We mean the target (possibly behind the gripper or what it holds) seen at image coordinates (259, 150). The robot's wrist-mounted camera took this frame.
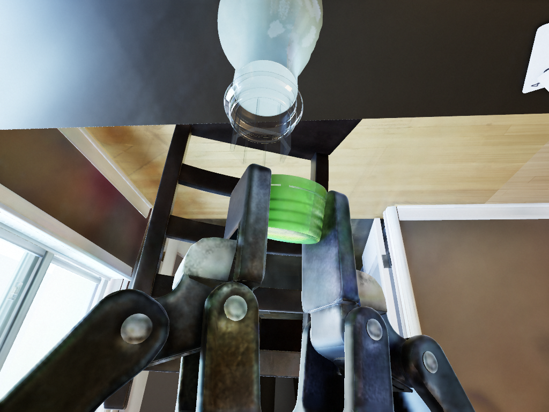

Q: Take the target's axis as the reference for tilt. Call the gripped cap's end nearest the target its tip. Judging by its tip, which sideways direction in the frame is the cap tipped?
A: Right
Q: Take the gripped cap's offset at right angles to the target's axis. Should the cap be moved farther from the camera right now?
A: No
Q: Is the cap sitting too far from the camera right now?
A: Yes
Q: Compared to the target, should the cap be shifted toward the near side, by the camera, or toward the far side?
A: Toward the near side, 9.9 mm.
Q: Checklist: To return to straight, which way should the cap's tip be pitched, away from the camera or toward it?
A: The tip should be pitched 16.7° away from the camera.
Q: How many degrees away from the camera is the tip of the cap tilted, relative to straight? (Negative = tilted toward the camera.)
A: -16.7°
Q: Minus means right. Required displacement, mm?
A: 11.0 mm
